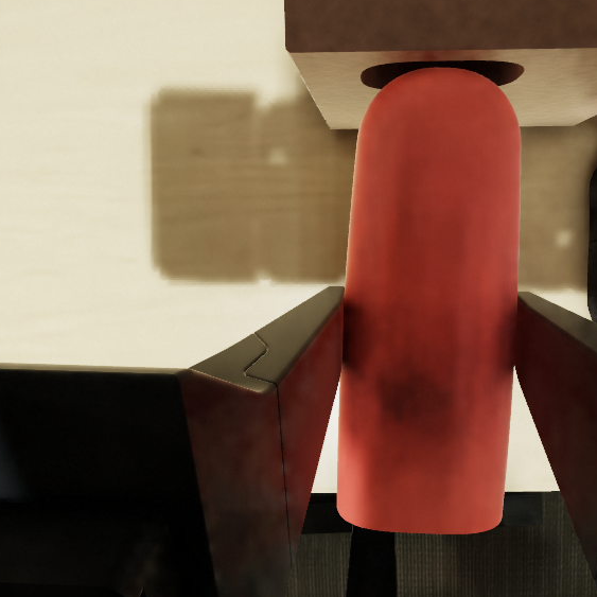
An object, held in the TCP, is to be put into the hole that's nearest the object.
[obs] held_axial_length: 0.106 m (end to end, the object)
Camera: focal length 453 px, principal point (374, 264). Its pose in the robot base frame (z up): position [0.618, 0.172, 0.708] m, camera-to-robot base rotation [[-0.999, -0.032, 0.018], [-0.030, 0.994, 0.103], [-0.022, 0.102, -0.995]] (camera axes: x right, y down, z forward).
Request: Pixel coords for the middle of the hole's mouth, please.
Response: (440, 77)
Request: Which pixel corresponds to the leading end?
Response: (441, 69)
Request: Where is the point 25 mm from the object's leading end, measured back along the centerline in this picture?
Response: (434, 191)
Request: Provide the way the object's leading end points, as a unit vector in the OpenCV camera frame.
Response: [0.02, -0.97, -0.22]
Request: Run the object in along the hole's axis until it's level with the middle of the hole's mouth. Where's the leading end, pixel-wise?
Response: (441, 62)
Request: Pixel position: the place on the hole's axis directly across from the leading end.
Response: (440, 83)
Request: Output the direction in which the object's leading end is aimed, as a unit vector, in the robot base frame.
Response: [0.00, -0.99, 0.12]
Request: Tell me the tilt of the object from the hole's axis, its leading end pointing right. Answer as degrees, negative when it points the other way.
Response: 3
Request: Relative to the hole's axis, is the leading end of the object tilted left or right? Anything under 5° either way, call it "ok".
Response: ok
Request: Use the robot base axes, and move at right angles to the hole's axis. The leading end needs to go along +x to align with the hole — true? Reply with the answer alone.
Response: no
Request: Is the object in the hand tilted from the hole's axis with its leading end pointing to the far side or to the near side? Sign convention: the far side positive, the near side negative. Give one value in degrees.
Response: -7
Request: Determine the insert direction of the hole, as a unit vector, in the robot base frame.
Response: [0.04, -1.00, 0.00]
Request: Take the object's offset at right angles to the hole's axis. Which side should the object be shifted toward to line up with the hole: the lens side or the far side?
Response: the far side
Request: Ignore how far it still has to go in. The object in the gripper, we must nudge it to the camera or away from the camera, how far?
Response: Away from the camera, 10 mm.
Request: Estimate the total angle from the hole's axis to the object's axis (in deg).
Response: 7°
